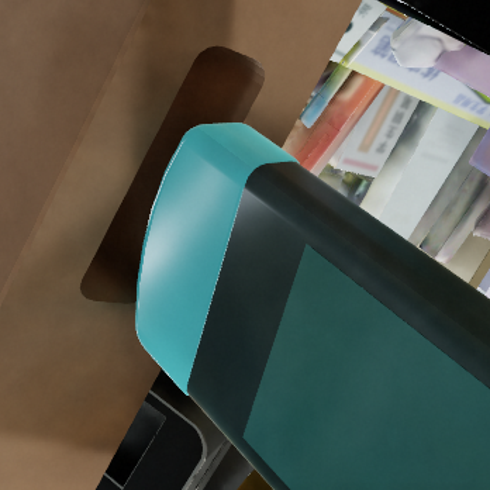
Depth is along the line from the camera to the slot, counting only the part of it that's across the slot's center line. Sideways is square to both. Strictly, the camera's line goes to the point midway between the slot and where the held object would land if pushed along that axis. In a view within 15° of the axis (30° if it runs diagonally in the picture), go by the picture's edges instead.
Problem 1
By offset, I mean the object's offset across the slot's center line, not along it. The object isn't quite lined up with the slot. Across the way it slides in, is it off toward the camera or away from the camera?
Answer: away
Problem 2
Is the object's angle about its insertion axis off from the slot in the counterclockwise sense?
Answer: Yes.
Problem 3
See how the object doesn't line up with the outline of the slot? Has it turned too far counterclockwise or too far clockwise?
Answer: counterclockwise
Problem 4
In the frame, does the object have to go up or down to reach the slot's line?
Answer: It has to go up in the frame.
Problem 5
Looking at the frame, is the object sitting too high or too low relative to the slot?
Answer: Too low
